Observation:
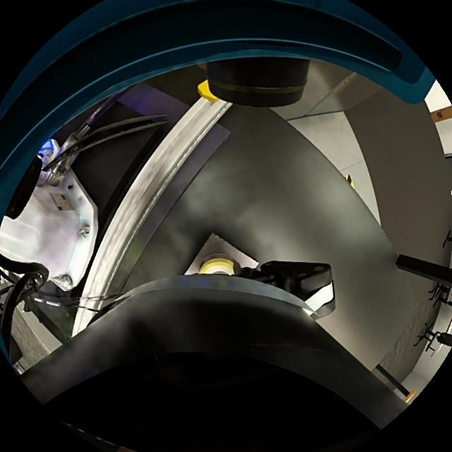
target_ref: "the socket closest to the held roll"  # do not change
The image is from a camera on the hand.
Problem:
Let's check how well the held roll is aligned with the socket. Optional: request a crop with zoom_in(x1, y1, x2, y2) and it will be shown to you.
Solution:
zoom_in(170, 230, 270, 330)
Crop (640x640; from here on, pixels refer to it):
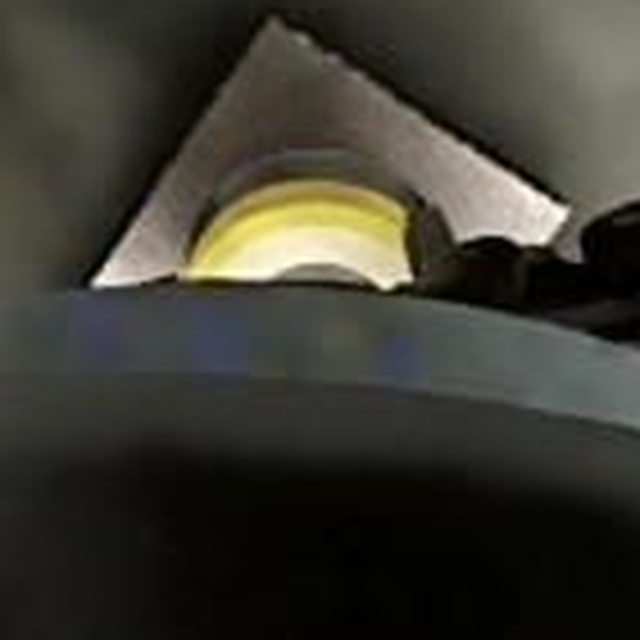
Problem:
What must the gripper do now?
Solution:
Swing the held roll's rear end 5° right and 2° away from the camera, pivoting on its leading end. Then guide it straight in.
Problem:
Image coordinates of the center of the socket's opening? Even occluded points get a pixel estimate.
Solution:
(316, 262)
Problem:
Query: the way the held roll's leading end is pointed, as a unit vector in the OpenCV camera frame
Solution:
[-0.01, -0.07, 1.00]
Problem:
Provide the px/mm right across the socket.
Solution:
5.7
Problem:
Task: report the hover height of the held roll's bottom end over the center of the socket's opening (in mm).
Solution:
14.9 mm
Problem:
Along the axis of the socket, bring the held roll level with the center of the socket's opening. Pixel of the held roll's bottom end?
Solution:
(314, 264)
